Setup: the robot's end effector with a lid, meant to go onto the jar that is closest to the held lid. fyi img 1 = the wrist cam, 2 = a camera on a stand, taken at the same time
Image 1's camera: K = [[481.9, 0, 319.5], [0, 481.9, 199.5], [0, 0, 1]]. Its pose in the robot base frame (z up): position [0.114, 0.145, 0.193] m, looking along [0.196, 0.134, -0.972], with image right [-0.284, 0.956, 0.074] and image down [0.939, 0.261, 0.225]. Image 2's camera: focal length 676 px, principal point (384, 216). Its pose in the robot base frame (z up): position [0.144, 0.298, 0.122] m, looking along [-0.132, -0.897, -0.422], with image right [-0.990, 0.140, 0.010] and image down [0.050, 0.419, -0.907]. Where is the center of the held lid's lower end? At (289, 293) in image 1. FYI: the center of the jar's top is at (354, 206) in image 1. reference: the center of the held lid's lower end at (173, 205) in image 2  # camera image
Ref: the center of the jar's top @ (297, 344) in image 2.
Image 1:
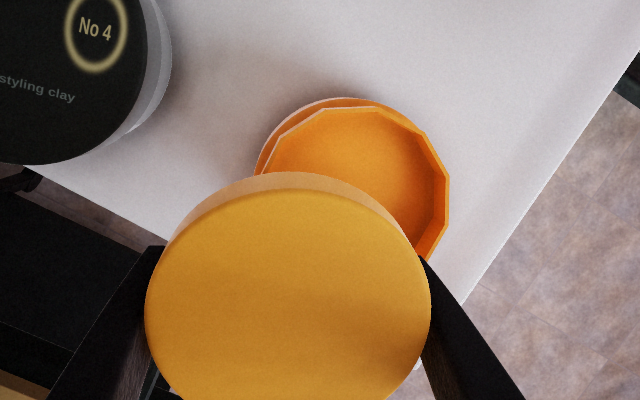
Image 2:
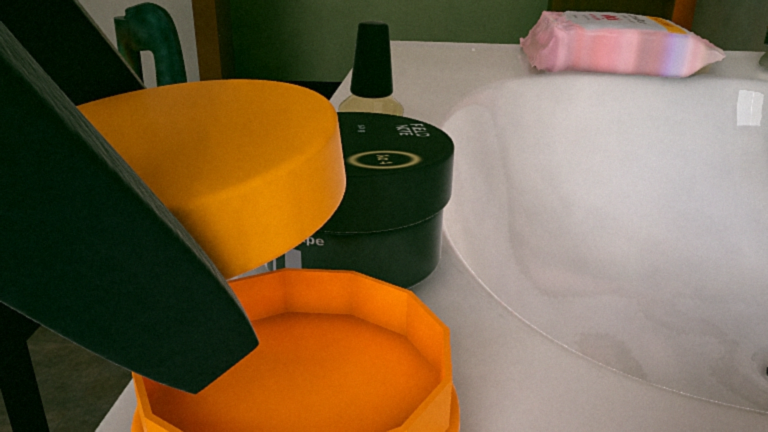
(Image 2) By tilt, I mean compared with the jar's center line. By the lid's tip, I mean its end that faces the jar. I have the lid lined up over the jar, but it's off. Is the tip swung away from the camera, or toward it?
Away from the camera.
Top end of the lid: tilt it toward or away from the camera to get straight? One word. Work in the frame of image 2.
away
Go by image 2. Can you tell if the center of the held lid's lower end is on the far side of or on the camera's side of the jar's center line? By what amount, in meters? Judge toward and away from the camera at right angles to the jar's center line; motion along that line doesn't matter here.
0.0185 m to the far side
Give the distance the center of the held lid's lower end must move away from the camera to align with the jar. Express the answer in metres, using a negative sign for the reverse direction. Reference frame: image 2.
-0.0185
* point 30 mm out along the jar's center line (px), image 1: (370, 232)
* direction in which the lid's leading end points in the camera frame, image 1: [-0.08, -0.34, 0.94]
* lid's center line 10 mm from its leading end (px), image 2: (161, 162)
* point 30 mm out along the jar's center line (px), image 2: (290, 215)
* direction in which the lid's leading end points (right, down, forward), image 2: [0.10, 0.88, 0.47]
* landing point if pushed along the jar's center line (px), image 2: (187, 310)
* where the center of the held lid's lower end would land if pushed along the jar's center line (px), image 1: (288, 261)
